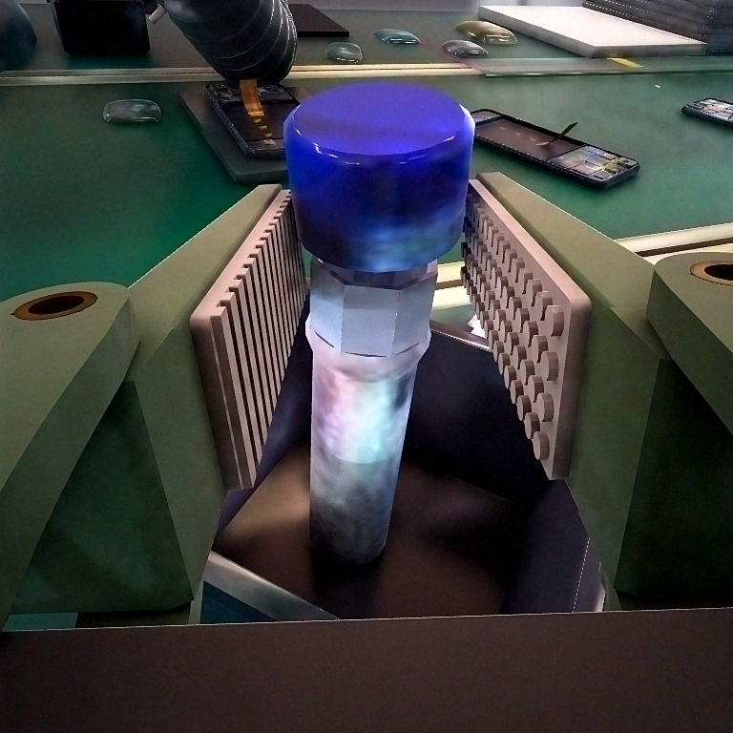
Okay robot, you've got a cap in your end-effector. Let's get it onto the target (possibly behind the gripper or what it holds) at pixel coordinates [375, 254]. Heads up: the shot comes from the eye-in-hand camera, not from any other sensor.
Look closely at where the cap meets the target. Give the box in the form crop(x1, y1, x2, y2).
crop(200, 0, 520, 320)
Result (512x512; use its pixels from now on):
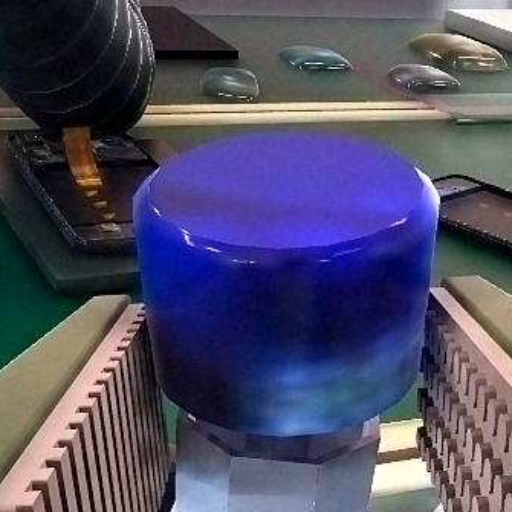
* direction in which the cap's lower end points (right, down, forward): [0.02, 0.69, 0.73]
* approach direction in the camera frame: [-0.08, 0.76, 0.65]
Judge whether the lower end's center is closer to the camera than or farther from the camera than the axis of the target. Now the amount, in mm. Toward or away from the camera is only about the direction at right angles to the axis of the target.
closer, 2.2 mm
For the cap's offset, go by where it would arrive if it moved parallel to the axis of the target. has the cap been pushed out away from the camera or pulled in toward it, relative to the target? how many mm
pulled in toward the camera, 2.2 mm
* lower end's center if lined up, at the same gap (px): (287, 346)
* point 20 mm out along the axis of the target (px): (295, 261)
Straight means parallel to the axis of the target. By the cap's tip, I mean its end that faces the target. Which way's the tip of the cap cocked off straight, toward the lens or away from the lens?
Away
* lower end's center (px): (285, 354)
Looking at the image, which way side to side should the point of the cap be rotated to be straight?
Left
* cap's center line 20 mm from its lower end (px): (285, 198)
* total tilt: 8.1 deg
